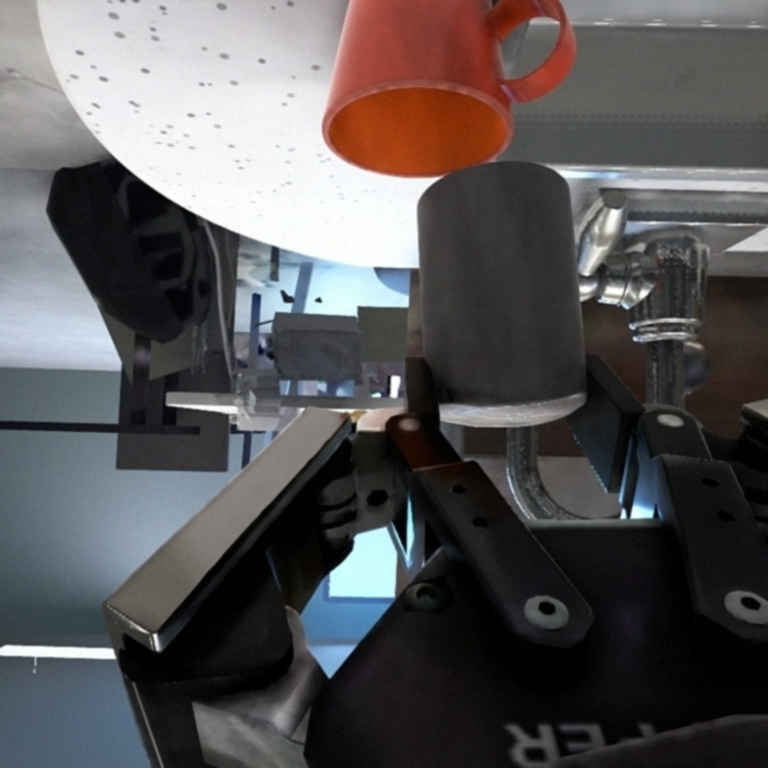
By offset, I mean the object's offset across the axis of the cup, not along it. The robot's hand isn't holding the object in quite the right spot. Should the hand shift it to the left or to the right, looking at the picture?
It should shift it to the left.

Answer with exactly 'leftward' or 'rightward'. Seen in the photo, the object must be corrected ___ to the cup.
leftward

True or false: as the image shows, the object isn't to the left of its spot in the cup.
True

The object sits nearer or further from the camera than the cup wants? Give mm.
Nearer, 7.9 mm.

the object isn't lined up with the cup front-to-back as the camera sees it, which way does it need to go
back, away from the camera

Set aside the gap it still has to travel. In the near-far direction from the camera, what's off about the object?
It's too near the camera.

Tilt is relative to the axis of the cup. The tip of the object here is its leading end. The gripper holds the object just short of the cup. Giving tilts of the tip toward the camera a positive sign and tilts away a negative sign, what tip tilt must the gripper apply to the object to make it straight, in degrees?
+7°

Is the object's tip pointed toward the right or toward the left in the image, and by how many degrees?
Toward the left, 4°

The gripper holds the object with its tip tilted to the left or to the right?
The tip is tilted to the left.
